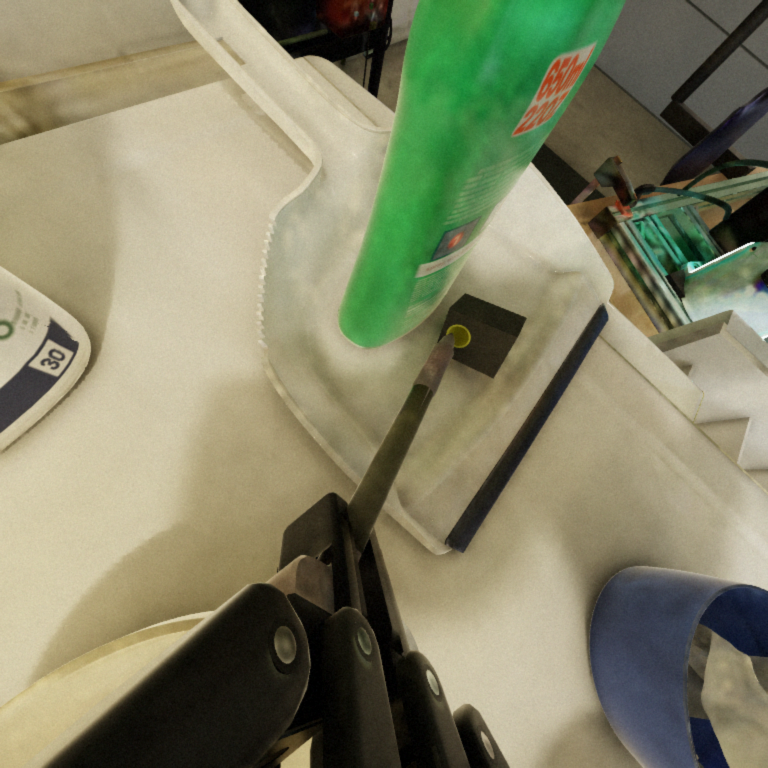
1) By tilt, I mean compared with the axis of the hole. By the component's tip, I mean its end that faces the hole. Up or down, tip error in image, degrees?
Up 7°
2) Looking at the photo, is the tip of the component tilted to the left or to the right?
To the left.
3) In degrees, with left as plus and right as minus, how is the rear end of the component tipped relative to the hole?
-6°
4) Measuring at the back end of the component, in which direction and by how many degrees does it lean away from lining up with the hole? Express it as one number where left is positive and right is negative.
-6°
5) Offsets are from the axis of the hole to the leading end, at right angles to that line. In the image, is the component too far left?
Yes
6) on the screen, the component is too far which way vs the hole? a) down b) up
b
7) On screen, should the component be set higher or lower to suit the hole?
lower
